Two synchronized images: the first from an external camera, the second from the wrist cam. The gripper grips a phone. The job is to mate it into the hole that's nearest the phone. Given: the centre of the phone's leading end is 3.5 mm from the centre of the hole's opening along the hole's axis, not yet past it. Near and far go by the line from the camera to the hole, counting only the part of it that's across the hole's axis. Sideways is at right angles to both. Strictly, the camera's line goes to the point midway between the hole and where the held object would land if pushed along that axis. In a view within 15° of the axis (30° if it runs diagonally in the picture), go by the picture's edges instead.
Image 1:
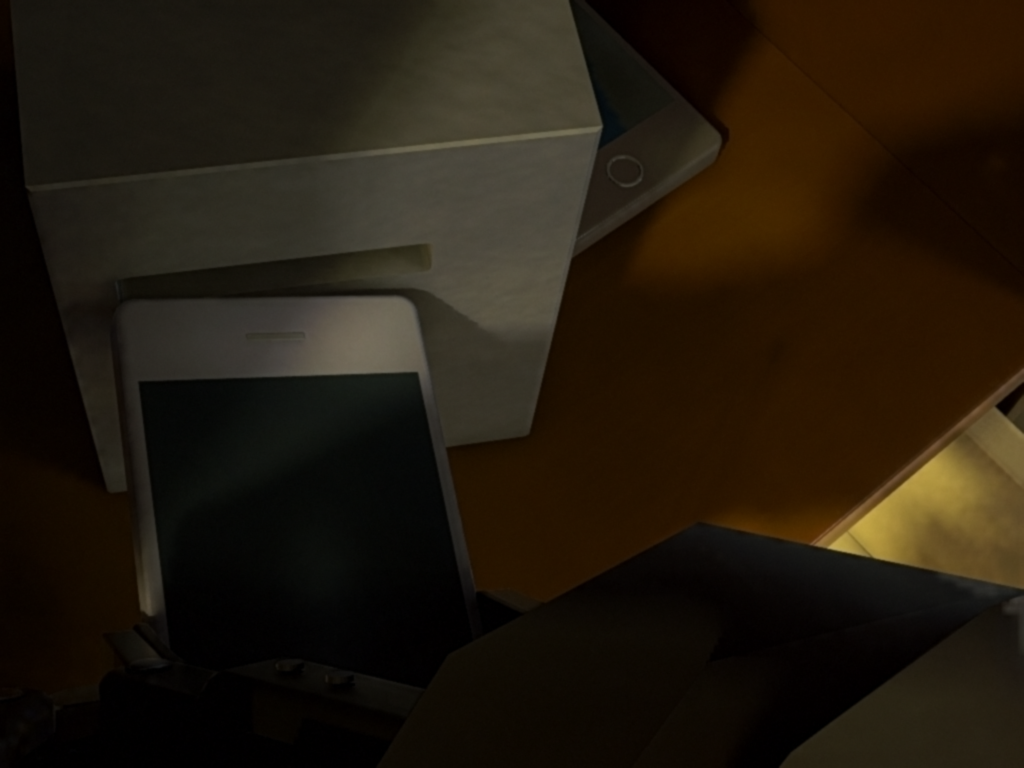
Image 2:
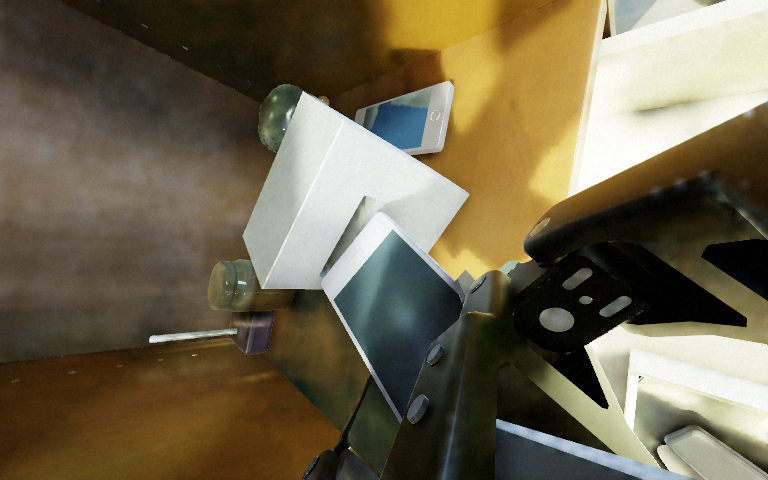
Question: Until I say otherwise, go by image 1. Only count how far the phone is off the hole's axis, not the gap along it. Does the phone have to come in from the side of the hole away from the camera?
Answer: Yes
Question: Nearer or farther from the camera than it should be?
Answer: farther
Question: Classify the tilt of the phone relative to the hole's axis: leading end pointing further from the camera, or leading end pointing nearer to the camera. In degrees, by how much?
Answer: 0 deg
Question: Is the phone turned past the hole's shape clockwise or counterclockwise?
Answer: clockwise
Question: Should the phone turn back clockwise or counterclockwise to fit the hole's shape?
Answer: counterclockwise
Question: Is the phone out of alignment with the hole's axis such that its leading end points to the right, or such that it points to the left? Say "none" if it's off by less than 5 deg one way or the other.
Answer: none
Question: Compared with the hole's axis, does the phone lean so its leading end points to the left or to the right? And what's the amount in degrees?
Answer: Left, 1 deg
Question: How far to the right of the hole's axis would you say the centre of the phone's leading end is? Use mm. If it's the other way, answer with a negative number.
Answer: -2.7
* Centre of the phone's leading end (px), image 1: (265, 305)
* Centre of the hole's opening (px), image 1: (277, 274)
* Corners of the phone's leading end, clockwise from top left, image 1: (119, 294), (411, 292), (400, 315), (113, 318)
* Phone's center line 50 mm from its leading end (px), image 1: (310, 574)
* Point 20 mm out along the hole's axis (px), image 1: (293, 377)
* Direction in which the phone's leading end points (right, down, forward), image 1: [-0.21, -0.87, 0.45]
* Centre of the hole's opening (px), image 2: (346, 239)
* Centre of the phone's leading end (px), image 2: (352, 247)
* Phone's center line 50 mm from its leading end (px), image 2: (406, 316)
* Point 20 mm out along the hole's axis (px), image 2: (364, 262)
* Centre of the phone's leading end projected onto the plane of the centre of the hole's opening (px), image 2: (349, 244)
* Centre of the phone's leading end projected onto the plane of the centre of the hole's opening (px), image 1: (263, 287)
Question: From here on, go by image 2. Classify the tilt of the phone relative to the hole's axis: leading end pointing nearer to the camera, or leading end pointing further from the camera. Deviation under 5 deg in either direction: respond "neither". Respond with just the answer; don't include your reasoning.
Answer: neither
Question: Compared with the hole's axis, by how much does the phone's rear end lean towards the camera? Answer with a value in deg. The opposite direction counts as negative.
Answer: 0
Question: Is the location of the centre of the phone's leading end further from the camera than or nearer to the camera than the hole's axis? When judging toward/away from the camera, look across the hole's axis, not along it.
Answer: Further
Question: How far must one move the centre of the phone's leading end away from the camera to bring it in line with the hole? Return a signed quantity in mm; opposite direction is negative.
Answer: -4.5
